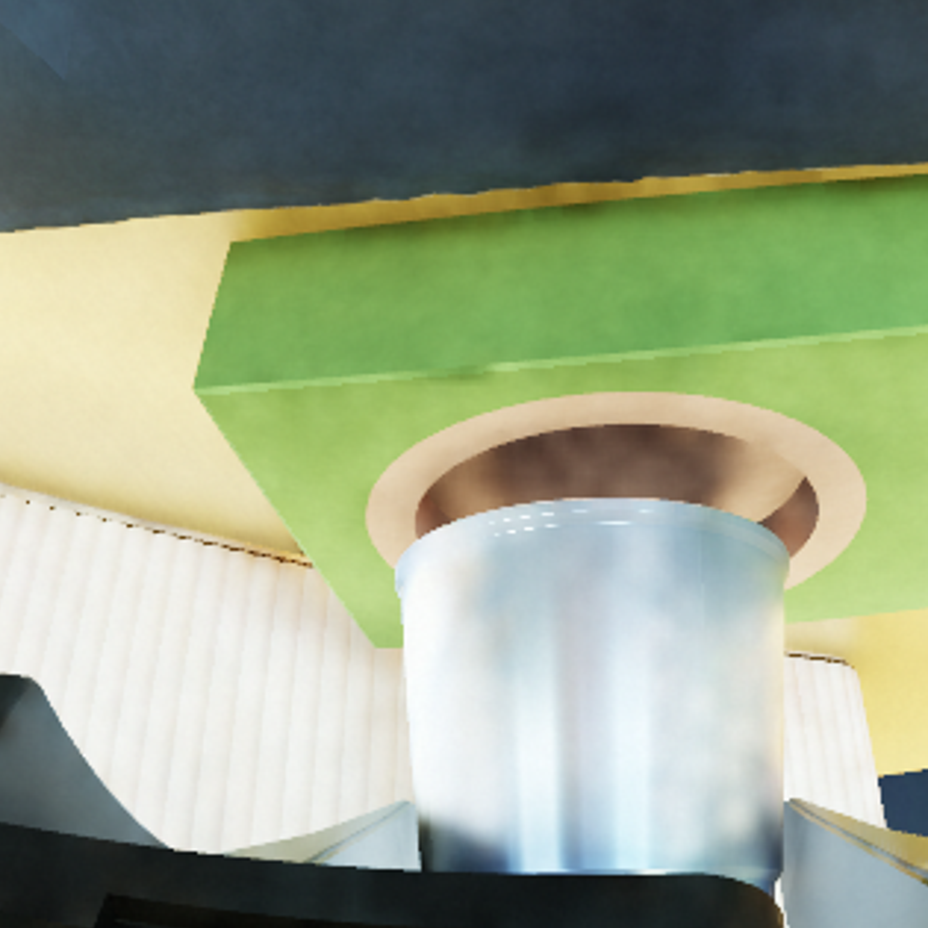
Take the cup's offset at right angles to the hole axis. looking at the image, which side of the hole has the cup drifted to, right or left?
left
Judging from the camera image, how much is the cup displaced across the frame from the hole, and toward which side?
4.5 mm toward the left
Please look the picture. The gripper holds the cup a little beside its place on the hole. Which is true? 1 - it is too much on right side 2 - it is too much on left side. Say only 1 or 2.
2
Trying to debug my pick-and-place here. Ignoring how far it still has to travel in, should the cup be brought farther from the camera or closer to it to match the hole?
Farther
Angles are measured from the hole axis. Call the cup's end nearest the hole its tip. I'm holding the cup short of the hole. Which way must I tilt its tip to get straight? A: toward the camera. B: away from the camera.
B
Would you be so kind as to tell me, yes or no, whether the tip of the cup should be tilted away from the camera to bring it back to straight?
Yes
